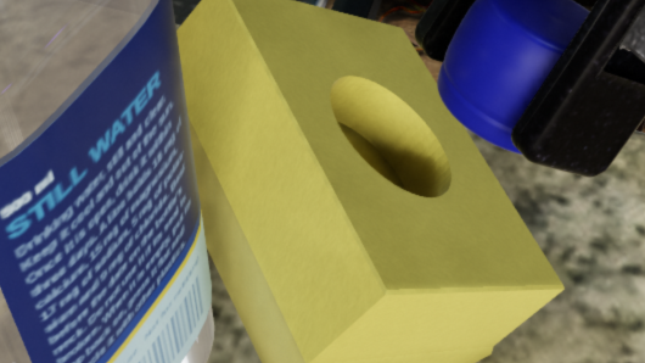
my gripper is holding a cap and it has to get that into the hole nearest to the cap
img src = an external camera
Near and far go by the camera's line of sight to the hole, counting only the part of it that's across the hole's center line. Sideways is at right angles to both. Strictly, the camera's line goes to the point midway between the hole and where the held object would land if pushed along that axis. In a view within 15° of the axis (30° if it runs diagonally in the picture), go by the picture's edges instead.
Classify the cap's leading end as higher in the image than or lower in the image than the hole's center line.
lower
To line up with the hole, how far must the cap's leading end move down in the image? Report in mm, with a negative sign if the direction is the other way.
-12.9
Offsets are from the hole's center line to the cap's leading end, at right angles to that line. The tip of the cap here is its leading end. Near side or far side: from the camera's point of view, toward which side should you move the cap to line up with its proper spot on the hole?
Far side
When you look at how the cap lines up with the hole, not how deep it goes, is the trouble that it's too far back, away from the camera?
No
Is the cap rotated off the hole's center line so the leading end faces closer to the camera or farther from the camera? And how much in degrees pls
farther, 5°
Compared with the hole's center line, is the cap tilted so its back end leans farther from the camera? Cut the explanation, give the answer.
no
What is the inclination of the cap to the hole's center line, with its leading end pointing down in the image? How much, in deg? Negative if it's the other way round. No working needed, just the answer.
17
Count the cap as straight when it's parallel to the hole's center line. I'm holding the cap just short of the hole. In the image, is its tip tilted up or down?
Down
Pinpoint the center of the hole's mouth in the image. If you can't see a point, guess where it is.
(392,135)
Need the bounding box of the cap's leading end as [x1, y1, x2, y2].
[434, 70, 569, 161]
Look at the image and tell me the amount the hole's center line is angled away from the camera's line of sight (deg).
64°
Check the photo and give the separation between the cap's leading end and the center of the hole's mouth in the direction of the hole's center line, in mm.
26.5 mm
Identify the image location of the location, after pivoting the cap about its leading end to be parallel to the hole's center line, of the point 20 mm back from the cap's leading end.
(573,47)
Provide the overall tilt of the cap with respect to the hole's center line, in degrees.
17°
